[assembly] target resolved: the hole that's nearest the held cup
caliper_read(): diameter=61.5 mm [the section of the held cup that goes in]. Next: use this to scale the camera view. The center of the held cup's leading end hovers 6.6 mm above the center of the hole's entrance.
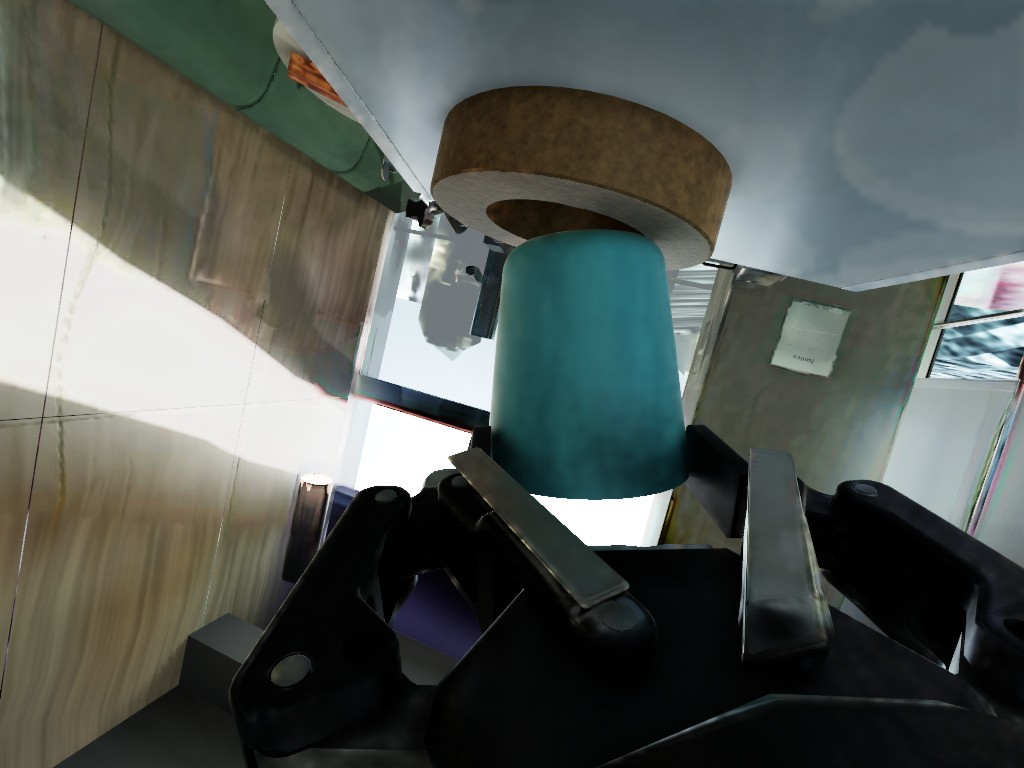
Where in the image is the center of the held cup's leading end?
(581, 242)
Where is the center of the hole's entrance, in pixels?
(566, 232)
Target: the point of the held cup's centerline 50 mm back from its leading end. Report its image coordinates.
(583, 377)
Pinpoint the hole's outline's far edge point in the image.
(563, 250)
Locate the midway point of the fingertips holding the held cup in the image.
(584, 439)
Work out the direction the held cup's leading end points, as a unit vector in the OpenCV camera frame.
[-0.03, -1.00, -0.09]
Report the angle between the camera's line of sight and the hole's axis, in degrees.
75°
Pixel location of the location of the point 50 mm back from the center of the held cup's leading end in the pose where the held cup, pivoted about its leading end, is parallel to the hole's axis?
(548, 374)
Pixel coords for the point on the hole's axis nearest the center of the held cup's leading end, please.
(562, 248)
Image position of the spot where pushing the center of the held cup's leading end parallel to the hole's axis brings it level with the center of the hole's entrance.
(585, 224)
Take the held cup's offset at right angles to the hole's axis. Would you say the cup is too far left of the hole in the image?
No
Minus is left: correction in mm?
-6.4 mm
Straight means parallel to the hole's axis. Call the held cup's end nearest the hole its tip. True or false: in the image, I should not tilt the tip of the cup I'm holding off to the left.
True
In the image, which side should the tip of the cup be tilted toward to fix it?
Right
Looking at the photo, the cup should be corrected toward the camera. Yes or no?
No
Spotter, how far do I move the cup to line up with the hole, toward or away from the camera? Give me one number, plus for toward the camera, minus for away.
-15.8 mm
